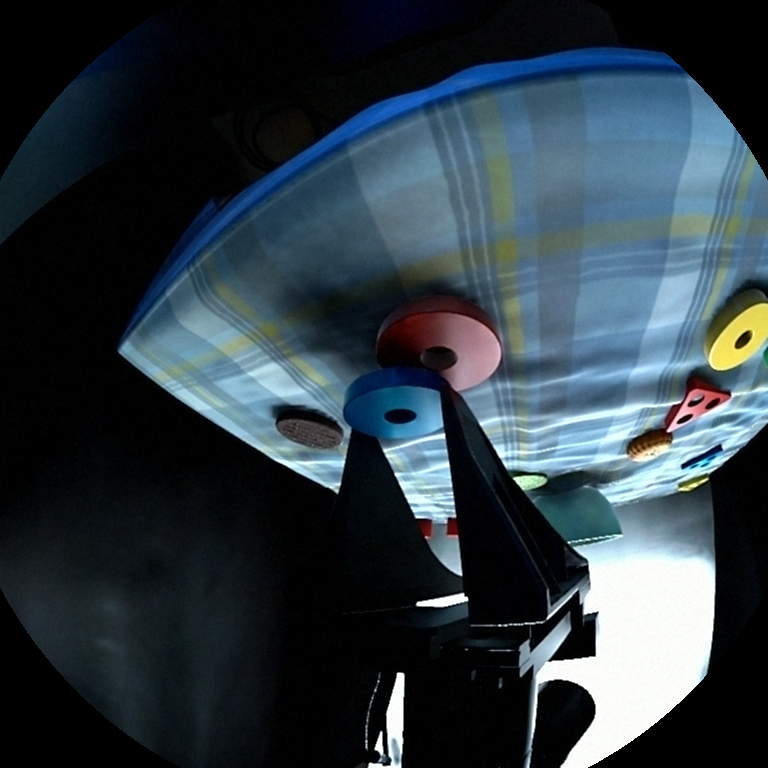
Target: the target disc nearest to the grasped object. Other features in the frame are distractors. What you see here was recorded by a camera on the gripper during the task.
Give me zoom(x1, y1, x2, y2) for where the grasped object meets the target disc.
zoom(200, 240, 500, 540)
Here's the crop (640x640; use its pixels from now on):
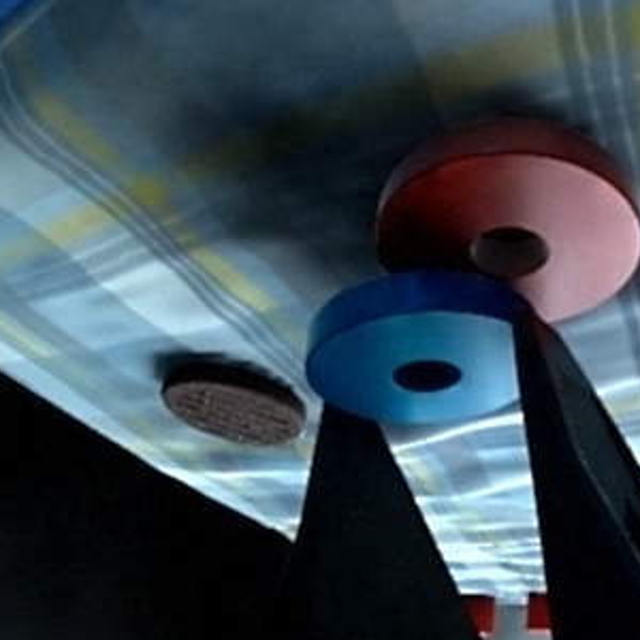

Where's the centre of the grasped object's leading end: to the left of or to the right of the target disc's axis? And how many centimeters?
1.4 cm left

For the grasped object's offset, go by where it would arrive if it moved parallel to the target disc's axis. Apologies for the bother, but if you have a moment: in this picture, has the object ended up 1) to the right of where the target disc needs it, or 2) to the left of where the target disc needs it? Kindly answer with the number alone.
2

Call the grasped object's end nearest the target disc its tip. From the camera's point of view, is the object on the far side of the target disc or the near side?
The far side

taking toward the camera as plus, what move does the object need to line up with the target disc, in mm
+22 mm
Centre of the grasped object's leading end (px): (424, 339)
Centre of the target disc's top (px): (509, 253)
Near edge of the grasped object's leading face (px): (422, 268)
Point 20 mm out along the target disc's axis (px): (507, 357)
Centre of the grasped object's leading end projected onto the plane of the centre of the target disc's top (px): (426, 322)
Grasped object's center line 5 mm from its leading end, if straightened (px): (421, 361)
